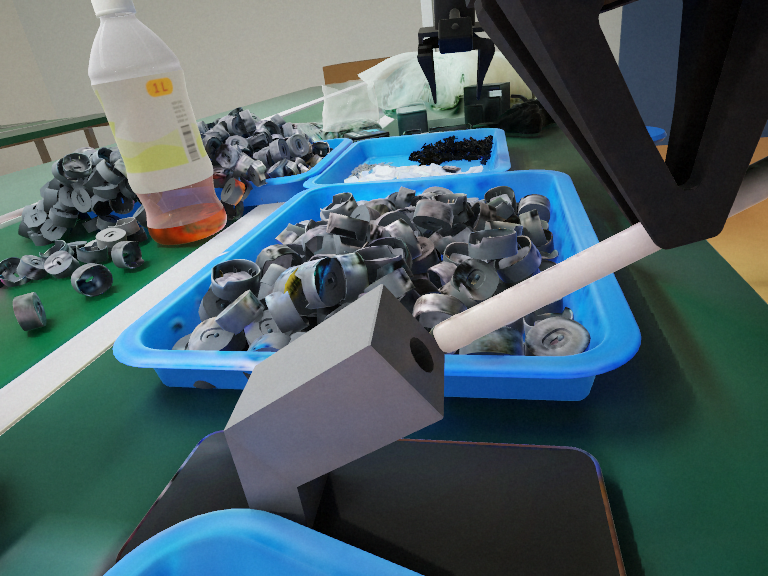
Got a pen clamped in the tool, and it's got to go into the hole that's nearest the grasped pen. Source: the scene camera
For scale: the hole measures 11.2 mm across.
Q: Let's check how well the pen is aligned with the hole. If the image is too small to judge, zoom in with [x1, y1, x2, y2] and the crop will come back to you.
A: [380, 250, 540, 410]
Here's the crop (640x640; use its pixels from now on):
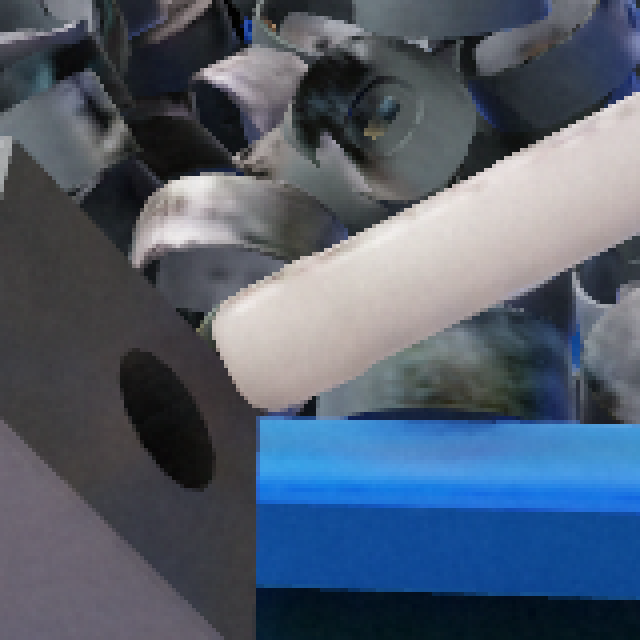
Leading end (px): (234, 364)
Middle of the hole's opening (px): (167, 418)
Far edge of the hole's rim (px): (196, 402)
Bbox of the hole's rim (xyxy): [119, 349, 214, 490]
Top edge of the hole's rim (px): (129, 349)
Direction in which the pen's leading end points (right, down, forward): [-0.85, 0.46, 0.23]
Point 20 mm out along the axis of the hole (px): (404, 289)
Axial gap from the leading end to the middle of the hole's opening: 3.9 mm
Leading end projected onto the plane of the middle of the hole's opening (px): (191, 388)
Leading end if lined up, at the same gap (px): (211, 394)
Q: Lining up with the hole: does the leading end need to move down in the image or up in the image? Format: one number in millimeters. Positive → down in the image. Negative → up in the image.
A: 1.1
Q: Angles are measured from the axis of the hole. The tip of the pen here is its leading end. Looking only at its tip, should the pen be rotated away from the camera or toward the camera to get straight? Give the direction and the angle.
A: Away from the camera, 12°
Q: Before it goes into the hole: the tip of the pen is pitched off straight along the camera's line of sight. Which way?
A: Toward the lens
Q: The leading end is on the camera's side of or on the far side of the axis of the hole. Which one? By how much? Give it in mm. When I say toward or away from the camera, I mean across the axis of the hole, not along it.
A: 6.2 mm to the far side
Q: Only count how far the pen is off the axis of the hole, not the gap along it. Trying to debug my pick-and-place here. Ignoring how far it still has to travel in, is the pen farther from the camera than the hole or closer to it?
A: Farther
